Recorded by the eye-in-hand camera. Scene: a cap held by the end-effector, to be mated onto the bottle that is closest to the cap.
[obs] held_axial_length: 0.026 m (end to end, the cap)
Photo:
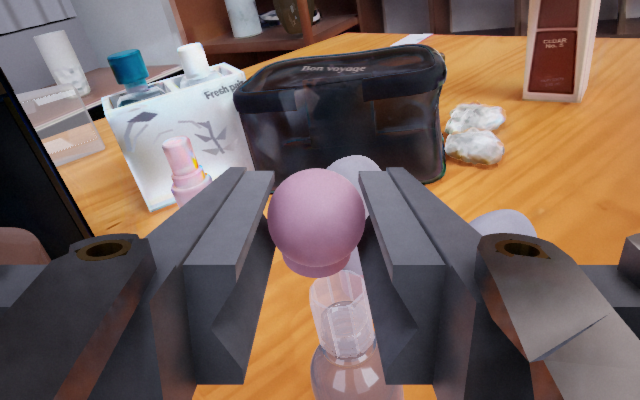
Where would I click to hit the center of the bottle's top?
(337, 288)
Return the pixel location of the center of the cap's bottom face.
(316, 251)
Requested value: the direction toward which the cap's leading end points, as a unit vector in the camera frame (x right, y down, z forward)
[0.00, 0.75, 0.66]
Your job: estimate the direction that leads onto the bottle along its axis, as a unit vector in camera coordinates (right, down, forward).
[0.17, 0.84, 0.51]
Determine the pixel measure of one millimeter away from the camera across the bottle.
2.3
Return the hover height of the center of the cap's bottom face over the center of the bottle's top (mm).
16.3 mm
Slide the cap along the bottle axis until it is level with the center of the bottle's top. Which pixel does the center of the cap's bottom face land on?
(326, 293)
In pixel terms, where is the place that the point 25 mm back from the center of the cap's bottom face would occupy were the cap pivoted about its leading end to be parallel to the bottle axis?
(298, 172)
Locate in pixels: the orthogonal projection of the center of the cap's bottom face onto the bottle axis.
(328, 246)
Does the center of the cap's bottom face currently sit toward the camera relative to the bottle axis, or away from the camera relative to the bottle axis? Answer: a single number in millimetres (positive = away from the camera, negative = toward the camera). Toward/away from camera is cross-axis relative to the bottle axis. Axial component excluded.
-1.1
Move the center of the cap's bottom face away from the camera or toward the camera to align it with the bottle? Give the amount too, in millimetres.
Away, 1.1 mm
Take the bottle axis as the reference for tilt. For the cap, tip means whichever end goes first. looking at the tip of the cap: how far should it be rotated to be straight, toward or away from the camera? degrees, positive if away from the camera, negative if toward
-11°
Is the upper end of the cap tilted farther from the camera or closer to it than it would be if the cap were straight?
closer
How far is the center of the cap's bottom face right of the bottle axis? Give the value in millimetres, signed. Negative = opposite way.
-3.7
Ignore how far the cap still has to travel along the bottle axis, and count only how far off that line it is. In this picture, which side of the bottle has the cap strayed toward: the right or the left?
It has strayed toward the left.
